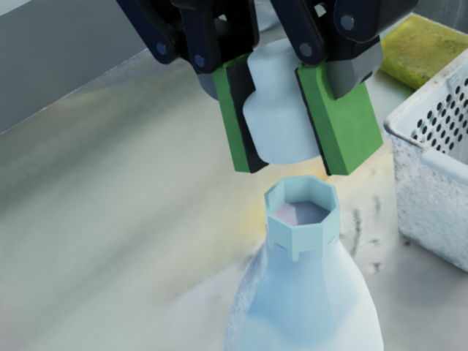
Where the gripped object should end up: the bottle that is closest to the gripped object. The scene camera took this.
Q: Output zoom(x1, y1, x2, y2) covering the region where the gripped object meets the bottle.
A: zoom(178, 0, 468, 290)
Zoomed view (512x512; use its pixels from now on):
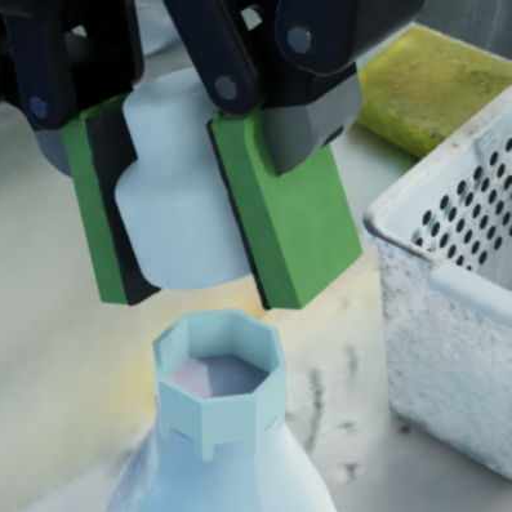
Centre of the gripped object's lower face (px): (226, 249)
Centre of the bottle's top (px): (219, 353)
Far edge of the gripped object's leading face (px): (233, 214)
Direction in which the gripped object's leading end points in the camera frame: [0.35, 0.85, 0.40]
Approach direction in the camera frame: [0.06, 0.72, 0.69]
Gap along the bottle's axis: 26.7 mm
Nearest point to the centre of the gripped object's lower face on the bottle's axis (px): (218, 260)
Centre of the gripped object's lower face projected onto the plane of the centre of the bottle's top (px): (225, 342)

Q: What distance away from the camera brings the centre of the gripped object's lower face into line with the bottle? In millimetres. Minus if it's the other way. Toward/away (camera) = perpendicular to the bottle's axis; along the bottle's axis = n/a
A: -3.2

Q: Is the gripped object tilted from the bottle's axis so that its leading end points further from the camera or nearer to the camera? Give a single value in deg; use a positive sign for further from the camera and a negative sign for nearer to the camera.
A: -17.1

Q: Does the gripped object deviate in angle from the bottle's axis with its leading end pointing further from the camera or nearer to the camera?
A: Nearer

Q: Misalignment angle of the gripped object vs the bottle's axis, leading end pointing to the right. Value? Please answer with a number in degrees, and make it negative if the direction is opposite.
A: 18.4

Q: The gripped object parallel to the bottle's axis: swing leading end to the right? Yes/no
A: No

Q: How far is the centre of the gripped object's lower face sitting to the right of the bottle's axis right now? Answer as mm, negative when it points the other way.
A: 1.5

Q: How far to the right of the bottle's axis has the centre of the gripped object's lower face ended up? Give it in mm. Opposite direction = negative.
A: 1.5
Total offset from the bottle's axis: 3.5 mm
